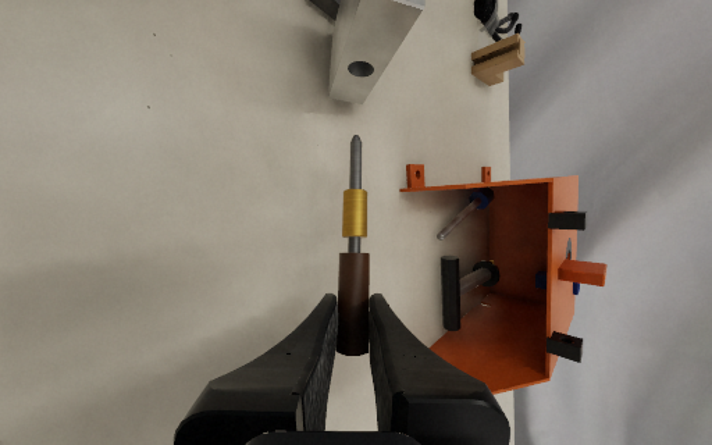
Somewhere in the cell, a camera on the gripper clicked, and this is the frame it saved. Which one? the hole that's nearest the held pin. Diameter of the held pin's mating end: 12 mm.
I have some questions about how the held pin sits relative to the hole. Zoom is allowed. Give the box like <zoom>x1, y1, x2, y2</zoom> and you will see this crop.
<zoom>250, 0, 500, 250</zoom>
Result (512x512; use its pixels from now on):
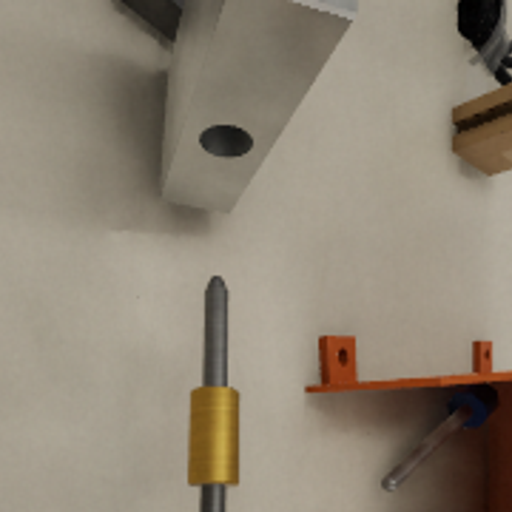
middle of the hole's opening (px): (226, 142)
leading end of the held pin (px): (216, 278)
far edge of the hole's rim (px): (225, 157)
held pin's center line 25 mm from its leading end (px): (215, 375)
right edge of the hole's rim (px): (252, 144)
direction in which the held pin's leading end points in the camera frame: [0.02, -0.99, 0.16]
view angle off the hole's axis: 58 degrees
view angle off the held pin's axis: 62 degrees
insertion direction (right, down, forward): [0.07, -1.00, 0.02]
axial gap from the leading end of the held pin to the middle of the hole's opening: 3.41 cm
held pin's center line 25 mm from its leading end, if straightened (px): (209, 378)

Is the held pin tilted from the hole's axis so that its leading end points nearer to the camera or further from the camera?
further

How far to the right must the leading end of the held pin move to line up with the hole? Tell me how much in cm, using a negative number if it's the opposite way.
-0.01

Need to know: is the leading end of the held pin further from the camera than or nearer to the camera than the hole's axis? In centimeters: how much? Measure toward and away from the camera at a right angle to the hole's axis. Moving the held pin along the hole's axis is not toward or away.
0.00 cm

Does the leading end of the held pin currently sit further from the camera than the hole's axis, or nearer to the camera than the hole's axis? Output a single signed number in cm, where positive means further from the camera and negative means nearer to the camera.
0.00

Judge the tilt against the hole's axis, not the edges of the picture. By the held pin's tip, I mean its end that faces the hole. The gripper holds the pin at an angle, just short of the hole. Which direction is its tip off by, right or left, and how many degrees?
Left, 3 degrees

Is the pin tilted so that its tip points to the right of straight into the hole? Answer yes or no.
no
